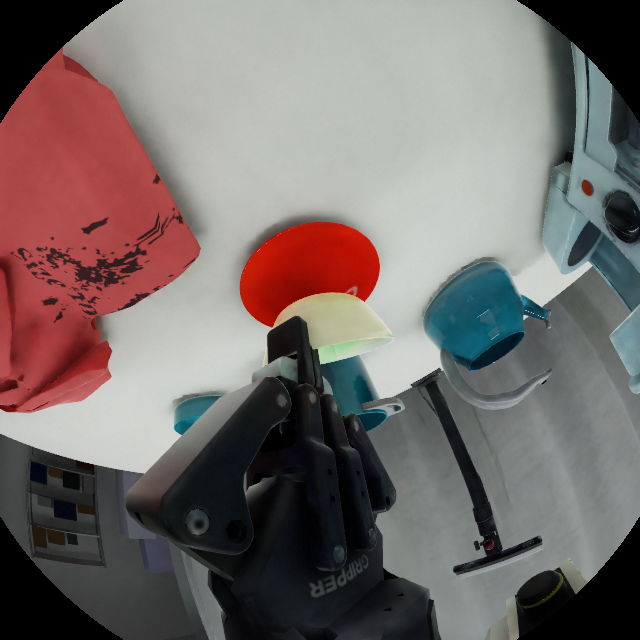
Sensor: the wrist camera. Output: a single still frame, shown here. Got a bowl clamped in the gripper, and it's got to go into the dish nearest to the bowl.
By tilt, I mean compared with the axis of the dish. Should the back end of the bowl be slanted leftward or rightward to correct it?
It should be slanted rightward.
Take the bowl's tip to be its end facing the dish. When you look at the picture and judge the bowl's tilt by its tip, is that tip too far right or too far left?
The tip is too far right.
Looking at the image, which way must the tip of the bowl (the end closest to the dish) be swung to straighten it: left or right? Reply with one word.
left
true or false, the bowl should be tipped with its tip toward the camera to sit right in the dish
false
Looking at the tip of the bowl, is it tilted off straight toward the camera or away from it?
Toward
